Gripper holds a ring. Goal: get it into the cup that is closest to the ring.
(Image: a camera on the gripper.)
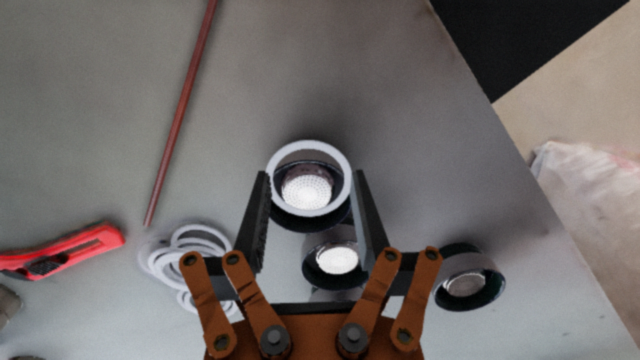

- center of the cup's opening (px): [307, 200]
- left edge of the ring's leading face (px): [265, 180]
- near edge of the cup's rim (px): [307, 161]
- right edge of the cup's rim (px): [351, 199]
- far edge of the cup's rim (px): [308, 232]
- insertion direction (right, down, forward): [-0.04, -0.56, 0.83]
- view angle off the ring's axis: 30 deg
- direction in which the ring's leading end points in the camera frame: [-0.02, -0.50, 0.87]
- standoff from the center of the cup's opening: 4.9 mm
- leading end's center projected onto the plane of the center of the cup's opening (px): [308, 176]
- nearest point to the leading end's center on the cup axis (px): [307, 204]
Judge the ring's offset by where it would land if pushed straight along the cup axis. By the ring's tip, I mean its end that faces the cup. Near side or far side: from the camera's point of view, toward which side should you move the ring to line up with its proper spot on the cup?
Far side
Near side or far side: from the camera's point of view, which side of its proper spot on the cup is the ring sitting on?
Near side
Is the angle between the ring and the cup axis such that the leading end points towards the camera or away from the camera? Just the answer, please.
away
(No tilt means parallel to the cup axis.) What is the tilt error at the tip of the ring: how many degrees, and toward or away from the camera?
4° away from the camera
